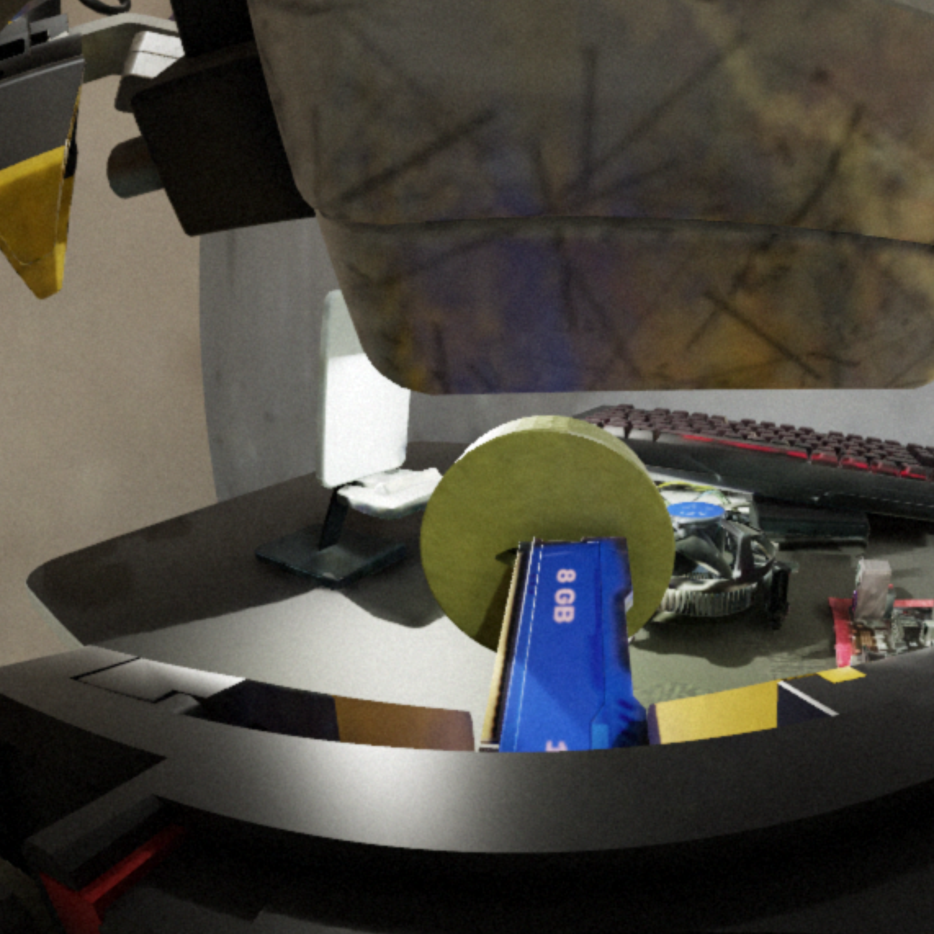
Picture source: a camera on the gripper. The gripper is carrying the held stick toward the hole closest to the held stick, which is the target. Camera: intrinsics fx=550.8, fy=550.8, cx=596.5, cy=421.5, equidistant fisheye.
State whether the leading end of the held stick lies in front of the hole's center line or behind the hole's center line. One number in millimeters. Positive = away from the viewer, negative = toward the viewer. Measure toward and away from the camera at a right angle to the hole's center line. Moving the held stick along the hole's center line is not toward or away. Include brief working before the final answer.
Leading end at (572, 543), hole at (546, 557)
Gap along the axis ≈ 6.0 mm
Pushed straight in, it lands at (572, 536)
Its miss has a component of 22.4 px toward the viewer
Scale that way ≈ 2.85 px/mm
Offset = 22.4 / 2.85 = 7.9 mm
Final answer: -7.9
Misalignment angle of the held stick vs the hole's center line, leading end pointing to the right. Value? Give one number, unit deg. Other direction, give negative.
1
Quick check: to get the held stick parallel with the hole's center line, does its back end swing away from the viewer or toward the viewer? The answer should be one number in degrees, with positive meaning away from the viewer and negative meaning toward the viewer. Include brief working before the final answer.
Leading end at (572, 543)
50 mm back along its center line: (567, 652)
If it were straight, that would be at (572, 622)
The difference has a component of 32.6 px away from the viewer
At about 3.63 px/mm, that's 32.6 / 3.63 = 9.0 mm
Its back end leans asin(9.0 / 50) = 10° that way, so its leading end points toward the viewer
Final answer: -10
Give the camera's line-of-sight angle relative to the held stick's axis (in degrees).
32
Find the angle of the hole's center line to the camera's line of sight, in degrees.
23
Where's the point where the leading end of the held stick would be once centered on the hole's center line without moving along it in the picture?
(545, 564)
